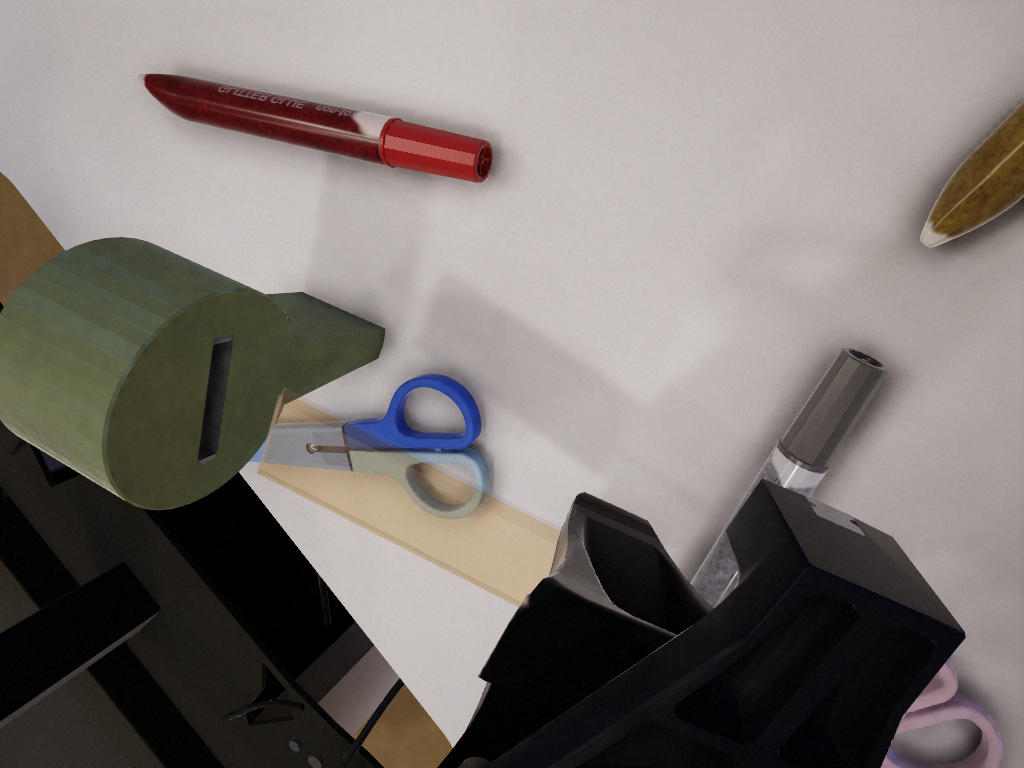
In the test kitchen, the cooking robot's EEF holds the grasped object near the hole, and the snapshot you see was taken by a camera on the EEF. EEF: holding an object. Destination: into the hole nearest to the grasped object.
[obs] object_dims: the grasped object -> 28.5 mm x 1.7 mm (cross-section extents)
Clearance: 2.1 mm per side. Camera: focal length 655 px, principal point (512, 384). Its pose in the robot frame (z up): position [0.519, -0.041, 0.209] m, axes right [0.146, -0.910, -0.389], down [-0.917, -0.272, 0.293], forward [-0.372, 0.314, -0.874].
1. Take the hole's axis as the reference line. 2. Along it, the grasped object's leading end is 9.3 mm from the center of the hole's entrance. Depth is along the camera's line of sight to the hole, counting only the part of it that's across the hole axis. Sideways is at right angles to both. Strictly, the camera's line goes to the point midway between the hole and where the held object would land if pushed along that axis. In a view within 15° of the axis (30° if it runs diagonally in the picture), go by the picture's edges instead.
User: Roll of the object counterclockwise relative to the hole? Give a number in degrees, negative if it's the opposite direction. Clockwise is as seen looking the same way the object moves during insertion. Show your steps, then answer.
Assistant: Across its leading end, its midline runs from (258, 471) to (281, 388)
Matched to the hole, that would run from (256, 473) to (284, 386)
So it's rolled about 4° counterclockwise
Final answer: 4

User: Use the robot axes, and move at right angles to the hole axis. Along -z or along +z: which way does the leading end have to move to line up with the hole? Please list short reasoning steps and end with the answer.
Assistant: Move down in the image ≈ -0.3 mm, along [-0.77, 0.10, 0.63]
Move farther from the camera ≈ -13.4 mm, along [-0.62, 0.08, -0.78]
z: -0.3 × 0.63 + -13.4 × -0.78 = 10.3 mm
Final answer: +z

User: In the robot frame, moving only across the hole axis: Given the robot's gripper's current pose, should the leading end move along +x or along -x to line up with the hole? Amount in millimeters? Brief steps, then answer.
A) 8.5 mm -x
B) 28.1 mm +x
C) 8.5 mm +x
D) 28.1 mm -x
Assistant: Move down in the image ≈ -0.3 mm, along [-0.77, 0.10, 0.63]
Move farther from the camera ≈ -13.4 mm, along [-0.62, 0.08, -0.78]
x: -0.3 × -0.77 + -13.4 × -0.62 = 8.5 mm
Final answer: C

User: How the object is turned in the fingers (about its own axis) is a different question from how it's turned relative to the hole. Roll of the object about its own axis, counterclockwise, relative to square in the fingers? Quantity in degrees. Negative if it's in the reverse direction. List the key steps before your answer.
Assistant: Across its leading end, its midline runs from (258, 471) to (281, 388)
Square in the fingers, that would run from (255, 473) to (284, 386)
So it's rolled about 4° counterclockwise
Final answer: 4

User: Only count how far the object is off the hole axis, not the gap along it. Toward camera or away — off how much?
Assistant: 13.4 mm away from the camera.

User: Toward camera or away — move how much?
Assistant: 13.4 mm toward the camera.

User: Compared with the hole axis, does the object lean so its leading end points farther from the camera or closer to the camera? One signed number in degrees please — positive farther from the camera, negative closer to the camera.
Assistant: -13

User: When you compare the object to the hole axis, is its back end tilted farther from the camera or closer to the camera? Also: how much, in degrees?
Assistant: 13 degrees farther

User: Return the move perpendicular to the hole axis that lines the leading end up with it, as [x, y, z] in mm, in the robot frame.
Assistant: [8.6, -1.1, 10.3]

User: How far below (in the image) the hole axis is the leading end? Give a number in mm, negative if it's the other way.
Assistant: 0.3

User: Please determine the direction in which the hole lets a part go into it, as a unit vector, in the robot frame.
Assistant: [0.13, 0.99, 0.00]

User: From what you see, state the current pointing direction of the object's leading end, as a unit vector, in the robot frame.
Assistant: [0.26, 0.95, 0.19]

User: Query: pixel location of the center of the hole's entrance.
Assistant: (215, 401)

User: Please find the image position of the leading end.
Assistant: (269, 431)

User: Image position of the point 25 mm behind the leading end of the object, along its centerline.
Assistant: (353, 473)

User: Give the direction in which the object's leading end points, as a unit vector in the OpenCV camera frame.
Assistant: [-0.89, -0.45, 0.04]

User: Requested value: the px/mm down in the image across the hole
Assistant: 4.1

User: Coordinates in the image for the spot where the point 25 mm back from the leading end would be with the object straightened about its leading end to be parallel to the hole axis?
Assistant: (346, 471)

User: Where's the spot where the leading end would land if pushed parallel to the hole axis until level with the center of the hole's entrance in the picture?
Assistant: (242, 417)
